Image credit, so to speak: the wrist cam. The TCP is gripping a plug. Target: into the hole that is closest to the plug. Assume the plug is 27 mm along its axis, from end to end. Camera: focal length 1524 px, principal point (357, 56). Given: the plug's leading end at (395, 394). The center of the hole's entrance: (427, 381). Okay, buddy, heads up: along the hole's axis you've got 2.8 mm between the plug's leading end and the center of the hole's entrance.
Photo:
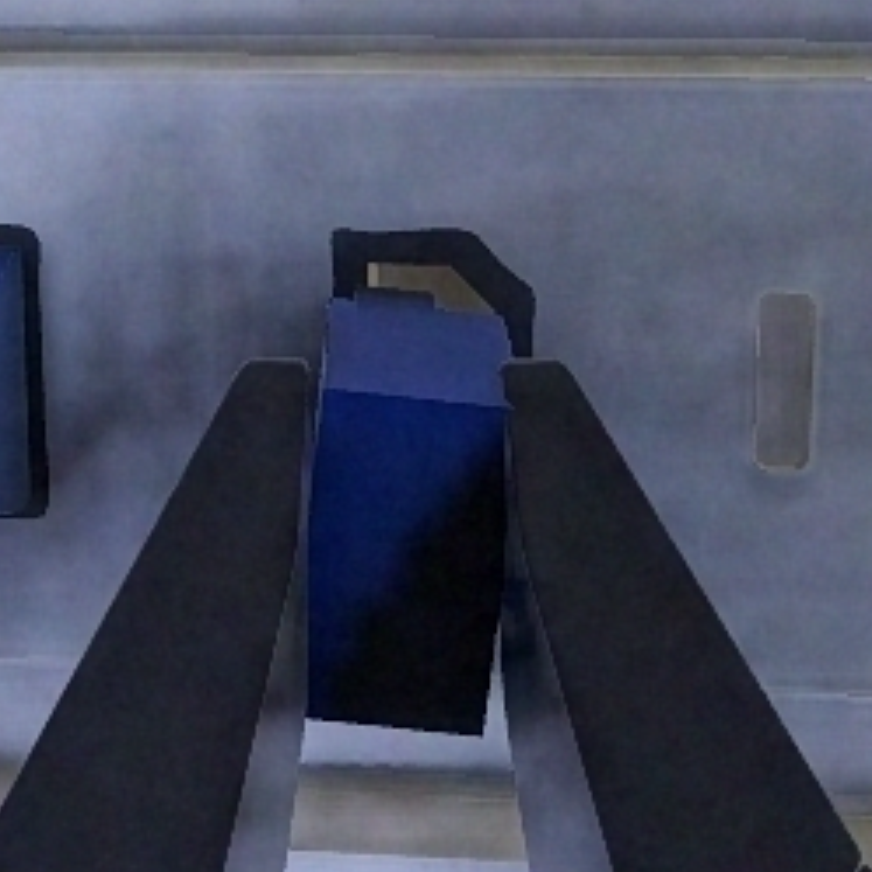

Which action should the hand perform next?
Swing the plug's rear end 4° to the left, pivoting on its leading end. Move the plug 2.3 mm to the right. Then guide it straight in.
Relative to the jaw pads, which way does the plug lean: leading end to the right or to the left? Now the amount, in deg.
0°
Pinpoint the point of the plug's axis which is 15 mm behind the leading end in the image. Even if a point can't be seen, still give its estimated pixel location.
(399, 479)
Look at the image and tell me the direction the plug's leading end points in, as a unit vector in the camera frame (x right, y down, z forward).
[0.01, -0.16, 0.99]
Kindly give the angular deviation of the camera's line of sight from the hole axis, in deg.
20
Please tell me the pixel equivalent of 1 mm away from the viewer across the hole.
12.2
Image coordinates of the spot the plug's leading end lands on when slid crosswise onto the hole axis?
(425, 394)
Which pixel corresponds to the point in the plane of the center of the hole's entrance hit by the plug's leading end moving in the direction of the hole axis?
(397, 381)
